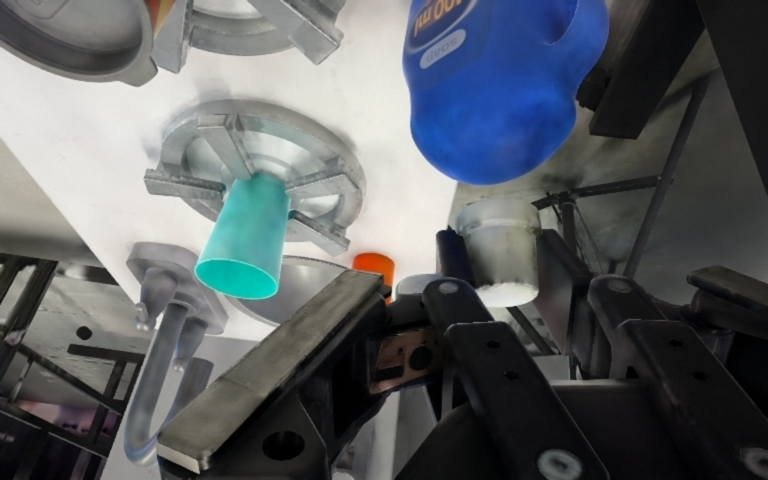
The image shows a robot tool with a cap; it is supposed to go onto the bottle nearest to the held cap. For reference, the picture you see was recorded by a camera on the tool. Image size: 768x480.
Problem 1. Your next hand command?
Swing the cap's back end 4.8° left and 6.5° toward the camera, pivoting on its leading end. Shift the cap 4.9 mm toward the camera. Then slide it straight on.
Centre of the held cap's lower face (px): (496, 219)
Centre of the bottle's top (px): (496, 168)
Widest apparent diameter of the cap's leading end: 86 px
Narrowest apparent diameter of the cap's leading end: 40 px
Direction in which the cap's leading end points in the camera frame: [0.01, -0.89, 0.45]
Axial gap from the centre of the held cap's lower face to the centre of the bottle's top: 15.9 mm
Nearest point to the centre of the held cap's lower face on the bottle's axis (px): (496, 209)
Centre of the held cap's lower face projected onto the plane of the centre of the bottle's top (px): (496, 178)
